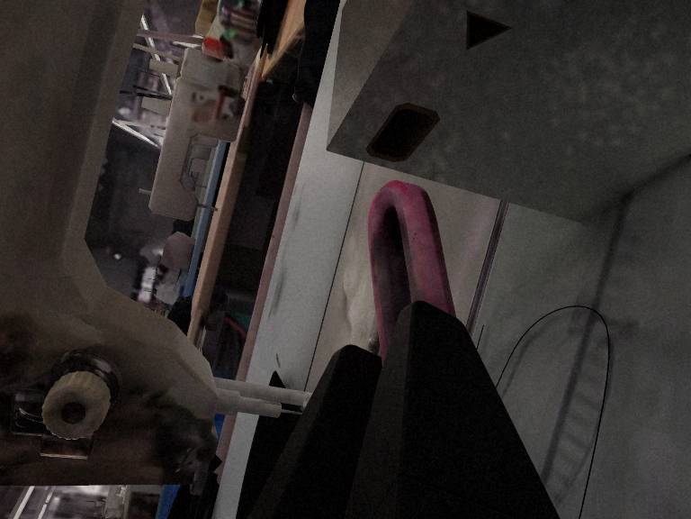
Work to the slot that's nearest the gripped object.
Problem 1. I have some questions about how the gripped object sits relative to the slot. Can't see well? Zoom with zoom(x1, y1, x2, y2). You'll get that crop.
zoom(280, 0, 600, 320)
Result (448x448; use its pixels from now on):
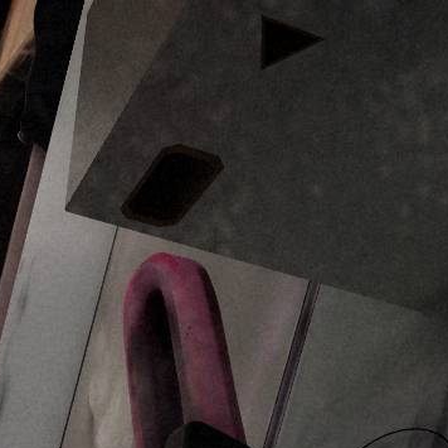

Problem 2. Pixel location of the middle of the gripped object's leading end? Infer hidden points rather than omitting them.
(159, 262)

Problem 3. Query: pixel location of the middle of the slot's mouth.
(170, 189)

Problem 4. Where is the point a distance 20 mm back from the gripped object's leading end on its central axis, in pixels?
(180, 383)

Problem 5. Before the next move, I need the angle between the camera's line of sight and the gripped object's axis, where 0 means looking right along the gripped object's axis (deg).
58°

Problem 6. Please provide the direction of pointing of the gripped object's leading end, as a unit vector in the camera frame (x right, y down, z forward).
[-0.11, -0.90, 0.43]

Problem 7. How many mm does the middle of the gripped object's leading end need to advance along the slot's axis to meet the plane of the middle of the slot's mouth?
16.0 mm

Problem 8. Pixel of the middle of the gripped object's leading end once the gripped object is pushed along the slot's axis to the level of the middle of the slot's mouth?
(164, 175)

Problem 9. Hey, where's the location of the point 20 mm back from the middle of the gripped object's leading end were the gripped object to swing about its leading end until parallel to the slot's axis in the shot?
(152, 384)

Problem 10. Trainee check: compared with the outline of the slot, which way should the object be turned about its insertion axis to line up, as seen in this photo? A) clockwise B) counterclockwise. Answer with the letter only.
B

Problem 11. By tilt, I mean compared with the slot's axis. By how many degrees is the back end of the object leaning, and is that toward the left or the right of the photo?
11°, toward the right.

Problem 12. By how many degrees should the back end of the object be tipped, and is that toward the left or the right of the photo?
11°, toward the left.

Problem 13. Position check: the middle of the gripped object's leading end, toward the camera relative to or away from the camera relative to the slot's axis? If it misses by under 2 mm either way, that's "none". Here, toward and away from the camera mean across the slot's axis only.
toward

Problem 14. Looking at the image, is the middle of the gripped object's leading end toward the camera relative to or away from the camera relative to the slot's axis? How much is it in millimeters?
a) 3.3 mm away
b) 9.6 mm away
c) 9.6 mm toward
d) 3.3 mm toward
d
